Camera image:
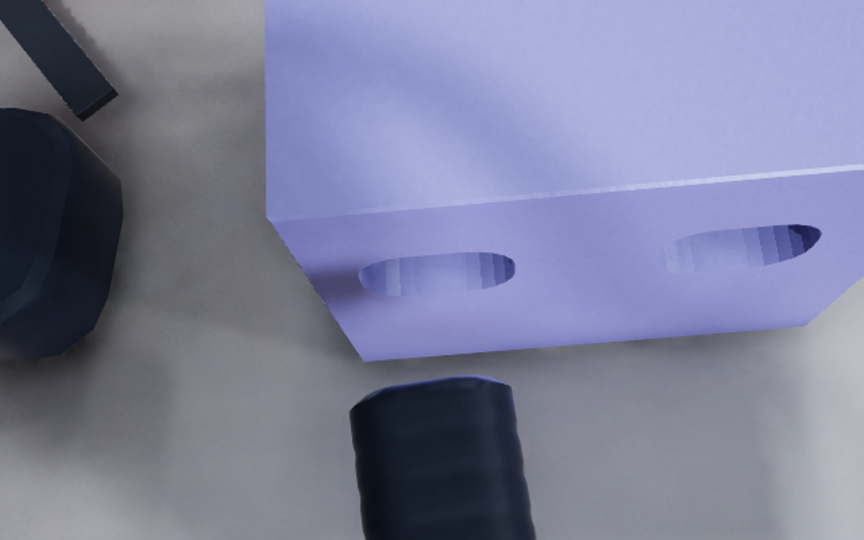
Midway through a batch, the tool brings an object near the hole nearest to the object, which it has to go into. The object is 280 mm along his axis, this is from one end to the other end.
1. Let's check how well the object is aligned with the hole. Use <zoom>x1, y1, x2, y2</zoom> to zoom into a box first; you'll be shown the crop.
<zoom>120, 10, 650, 540</zoom>
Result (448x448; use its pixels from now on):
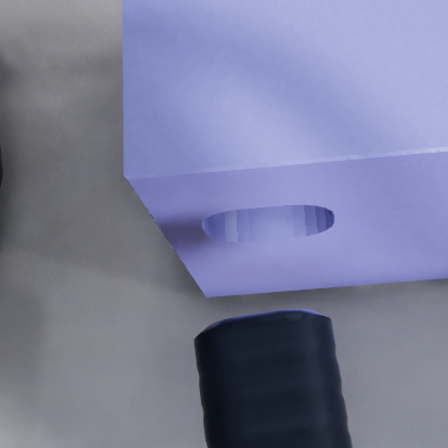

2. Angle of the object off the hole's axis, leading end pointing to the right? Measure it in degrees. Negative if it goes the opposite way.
-4.6

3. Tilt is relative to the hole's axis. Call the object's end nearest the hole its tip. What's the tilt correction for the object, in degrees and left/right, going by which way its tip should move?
4.6° right

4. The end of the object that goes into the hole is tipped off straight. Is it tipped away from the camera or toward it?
away

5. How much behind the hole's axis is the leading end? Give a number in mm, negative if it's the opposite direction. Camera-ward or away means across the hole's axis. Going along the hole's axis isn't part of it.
-6.0

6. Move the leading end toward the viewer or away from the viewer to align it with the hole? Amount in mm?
6.0 mm away

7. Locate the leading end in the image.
(261, 325)

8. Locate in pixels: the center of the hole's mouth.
(268, 224)

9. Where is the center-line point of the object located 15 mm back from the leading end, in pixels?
(272, 396)

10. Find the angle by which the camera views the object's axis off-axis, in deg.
74.8

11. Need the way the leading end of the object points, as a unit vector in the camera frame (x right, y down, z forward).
[-0.14, -0.91, 0.38]

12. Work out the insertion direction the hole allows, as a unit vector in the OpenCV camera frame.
[-0.06, -0.95, 0.32]

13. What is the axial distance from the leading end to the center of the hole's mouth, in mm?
24.1

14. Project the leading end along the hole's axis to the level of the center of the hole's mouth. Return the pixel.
(255, 216)
